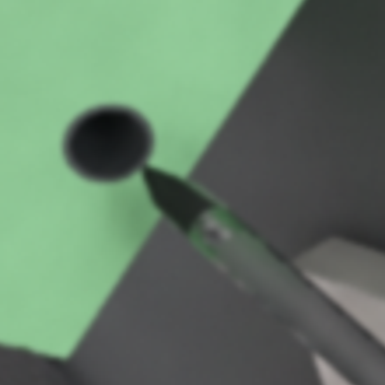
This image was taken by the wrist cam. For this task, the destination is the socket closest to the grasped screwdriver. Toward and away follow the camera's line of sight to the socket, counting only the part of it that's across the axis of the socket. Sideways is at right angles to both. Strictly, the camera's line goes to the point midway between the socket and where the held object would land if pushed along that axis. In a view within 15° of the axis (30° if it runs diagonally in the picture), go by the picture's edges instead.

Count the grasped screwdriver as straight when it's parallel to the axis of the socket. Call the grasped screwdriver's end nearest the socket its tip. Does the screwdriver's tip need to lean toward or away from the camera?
It needs to lean away from the camera.
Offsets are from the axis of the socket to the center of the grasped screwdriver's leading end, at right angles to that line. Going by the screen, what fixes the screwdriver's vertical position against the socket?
Bring it lower
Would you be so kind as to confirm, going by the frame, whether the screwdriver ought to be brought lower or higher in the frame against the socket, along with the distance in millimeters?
Lower, 1 mm
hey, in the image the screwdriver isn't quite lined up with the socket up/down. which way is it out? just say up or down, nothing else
up
